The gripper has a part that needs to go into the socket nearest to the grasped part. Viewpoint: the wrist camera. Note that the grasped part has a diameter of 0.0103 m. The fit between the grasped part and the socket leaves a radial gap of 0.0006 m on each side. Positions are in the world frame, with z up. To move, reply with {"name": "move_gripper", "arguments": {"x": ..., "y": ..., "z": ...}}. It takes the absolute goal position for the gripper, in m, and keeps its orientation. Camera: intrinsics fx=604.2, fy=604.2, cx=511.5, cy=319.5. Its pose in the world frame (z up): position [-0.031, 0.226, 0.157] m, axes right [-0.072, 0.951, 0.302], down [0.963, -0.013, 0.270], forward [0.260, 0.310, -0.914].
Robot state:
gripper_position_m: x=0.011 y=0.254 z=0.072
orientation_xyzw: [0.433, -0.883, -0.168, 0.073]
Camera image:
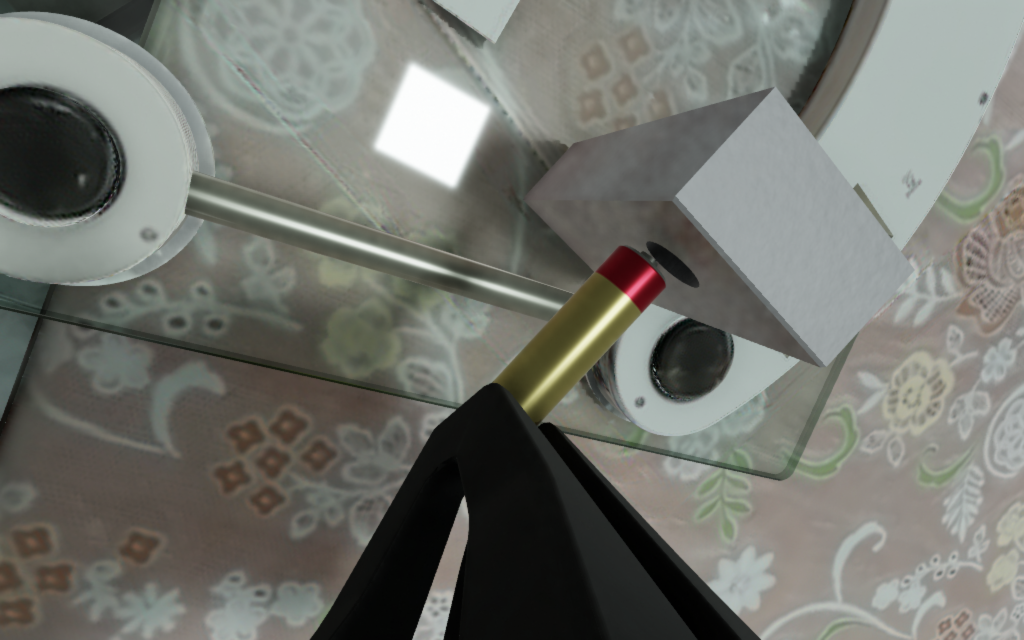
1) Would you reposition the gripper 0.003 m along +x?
{"name": "move_gripper", "arguments": {"x": 0.014, "y": 0.254, "z": 0.072}}

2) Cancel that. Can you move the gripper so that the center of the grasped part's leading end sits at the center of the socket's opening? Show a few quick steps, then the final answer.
Now at x=0.011 y=0.254 z=0.072
Move by x=0.001 y=0.006 z=-0.002
x: 0.011 + 0.001 = 0.012
y: 0.254 + 0.006 = 0.260
z: 0.072 - 0.002 = 0.070
Final answer: {"name": "move_gripper", "arguments": {"x": 0.012, "y": 0.260, "z": 0.070}}
